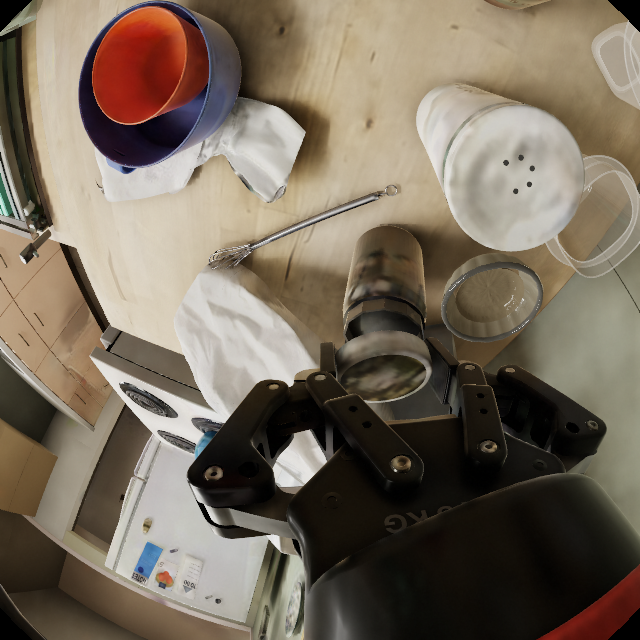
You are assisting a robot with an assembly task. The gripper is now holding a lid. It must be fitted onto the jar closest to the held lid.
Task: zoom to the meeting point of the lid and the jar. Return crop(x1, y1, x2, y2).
crop(310, 250, 470, 410)
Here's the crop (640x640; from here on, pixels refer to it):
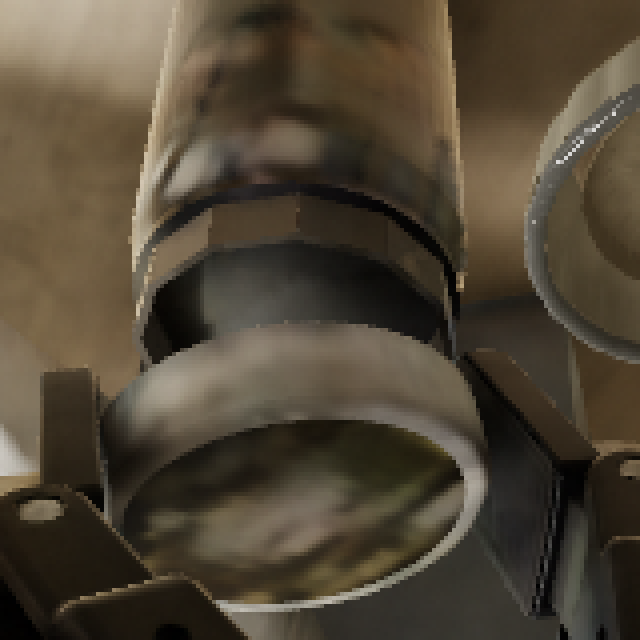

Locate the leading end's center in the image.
(284, 448)

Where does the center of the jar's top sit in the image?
(292, 349)

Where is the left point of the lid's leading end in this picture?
(86, 461)

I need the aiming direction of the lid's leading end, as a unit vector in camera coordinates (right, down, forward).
[0.01, -0.73, 0.68]

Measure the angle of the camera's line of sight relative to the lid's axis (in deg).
55.8

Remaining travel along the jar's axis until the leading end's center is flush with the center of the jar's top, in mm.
19 mm

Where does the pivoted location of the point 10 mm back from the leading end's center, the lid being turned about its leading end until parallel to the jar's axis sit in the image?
(278, 510)

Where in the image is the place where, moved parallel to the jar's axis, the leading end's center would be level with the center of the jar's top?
(293, 340)

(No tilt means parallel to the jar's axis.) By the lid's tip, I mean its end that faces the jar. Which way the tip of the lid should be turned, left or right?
It should be turned to the right.

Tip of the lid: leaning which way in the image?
Left

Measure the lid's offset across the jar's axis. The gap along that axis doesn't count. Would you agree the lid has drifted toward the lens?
Yes

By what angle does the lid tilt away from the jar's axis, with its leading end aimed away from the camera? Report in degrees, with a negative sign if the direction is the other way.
+0.2

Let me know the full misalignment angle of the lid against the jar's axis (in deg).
10.9
